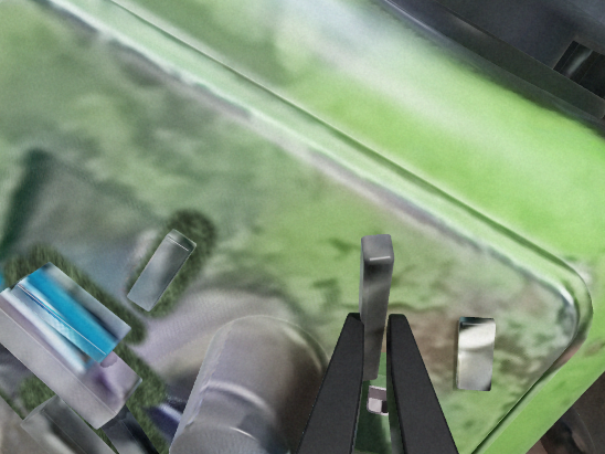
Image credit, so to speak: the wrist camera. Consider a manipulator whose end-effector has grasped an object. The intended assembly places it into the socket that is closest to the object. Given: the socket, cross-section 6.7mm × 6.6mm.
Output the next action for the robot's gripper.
Tilt the object's tail end 3.1 deg right, pivoting on its leading end. Turn it 15.3 deg clockwise, as seen from its tail end. Move the object 6.4 mm right and 4.2 mm to the near side. Then guide it straight in.
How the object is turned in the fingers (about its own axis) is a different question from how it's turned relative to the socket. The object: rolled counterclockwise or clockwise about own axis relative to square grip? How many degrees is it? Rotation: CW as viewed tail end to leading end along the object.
7.3 deg counterclockwise
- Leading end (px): [367, 371]
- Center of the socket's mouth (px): [379, 400]
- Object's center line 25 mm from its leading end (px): [370, 341]
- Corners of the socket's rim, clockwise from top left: [370, 387], [391, 391], [389, 414], [367, 410]
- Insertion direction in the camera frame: [-0.07, 0.65, 0.76]
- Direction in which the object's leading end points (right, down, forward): [-0.02, 0.65, 0.76]
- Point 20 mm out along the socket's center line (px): [387, 381]
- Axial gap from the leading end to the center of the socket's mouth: 8.4 mm
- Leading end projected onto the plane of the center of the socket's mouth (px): [365, 379]
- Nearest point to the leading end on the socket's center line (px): [382, 392]
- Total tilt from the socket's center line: 3.3 deg
